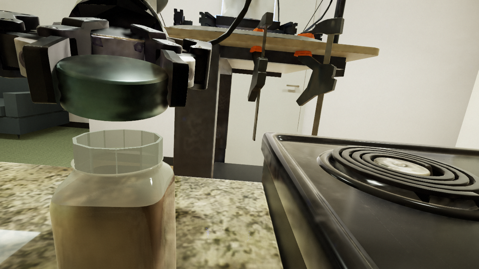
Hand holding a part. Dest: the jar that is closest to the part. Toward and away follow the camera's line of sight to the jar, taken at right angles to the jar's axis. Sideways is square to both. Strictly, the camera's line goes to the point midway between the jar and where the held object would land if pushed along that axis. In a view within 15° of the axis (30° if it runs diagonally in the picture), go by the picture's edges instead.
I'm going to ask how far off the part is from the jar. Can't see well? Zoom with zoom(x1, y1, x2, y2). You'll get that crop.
zoom(10, 40, 200, 230)
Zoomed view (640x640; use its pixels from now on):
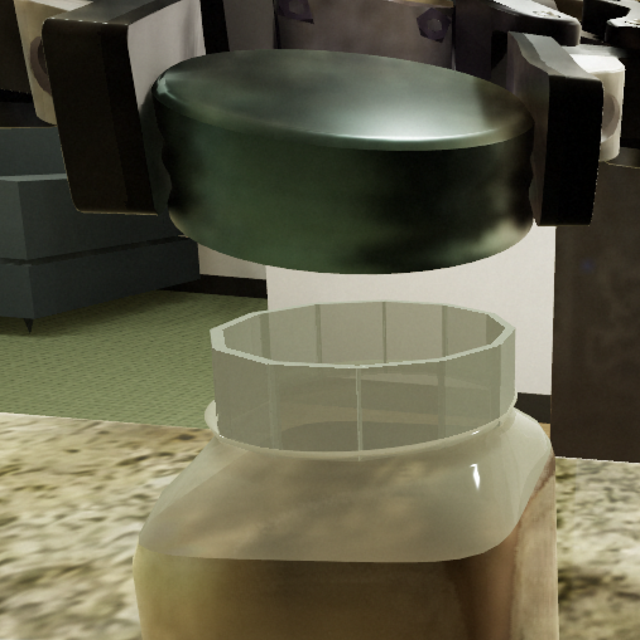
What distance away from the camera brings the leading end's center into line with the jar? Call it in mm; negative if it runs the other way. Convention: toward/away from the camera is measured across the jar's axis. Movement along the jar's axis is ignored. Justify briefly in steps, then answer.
Leading end at [368, 205], jar at [373, 328]
Gap along the axis ≈ 17.8 mm
Pushed straight on, it lands at [371, 329]
Its miss has a component of 0.3 px towards the camera
Scale that way ≈ 1.71 px/mm
Offset = 0.3 / 1.71 = 0.2 mm
Answer: 0.2
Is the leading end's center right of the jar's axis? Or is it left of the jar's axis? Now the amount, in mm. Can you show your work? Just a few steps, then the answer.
Leading end at [368, 205], jar at [373, 328]
Gap along the axis ≈ 17.8 mm
Pushed straight on, it lands at [371, 329]
Its miss has a component of 1.6 px left
Scale that way ≈ 7.78 px/mm
Offset = 1.6 / 7.78 = 0.2 mm
Answer: 0.2 mm left
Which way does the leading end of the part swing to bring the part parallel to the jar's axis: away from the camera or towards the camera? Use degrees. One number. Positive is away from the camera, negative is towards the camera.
-15
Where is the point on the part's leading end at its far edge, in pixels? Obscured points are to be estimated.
[366, 154]
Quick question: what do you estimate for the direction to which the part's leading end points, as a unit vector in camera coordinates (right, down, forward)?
[-0.19, 0.88, 0.44]
